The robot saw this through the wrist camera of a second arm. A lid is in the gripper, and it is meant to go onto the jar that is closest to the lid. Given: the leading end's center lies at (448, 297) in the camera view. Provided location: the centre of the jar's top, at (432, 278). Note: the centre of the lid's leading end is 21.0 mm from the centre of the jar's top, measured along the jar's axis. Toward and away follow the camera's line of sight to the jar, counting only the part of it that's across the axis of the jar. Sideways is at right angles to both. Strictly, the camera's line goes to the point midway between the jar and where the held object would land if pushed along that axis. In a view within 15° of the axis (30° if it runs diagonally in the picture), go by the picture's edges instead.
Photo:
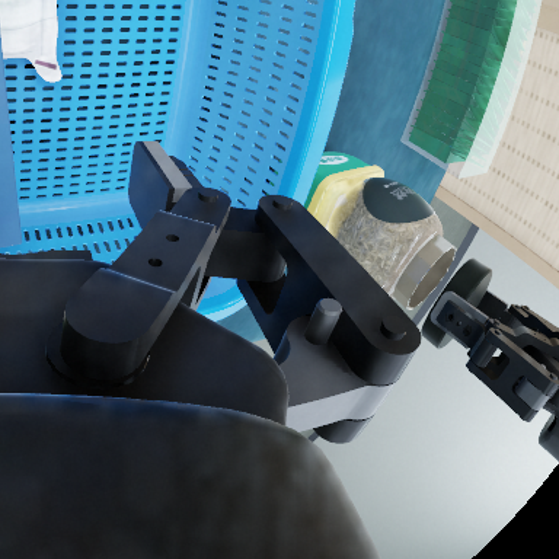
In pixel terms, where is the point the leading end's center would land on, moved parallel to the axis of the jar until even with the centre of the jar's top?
(429, 280)
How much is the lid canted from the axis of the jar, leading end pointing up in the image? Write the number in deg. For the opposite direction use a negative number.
-5
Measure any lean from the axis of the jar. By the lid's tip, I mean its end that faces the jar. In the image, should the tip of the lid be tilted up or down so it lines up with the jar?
up
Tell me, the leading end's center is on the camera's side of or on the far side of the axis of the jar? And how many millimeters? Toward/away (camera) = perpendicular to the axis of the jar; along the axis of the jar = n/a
Unclear from this view: somewhere between 13.0 mm to the camera's side and 8.0 mm to the far side. A closer look or another angle would help.
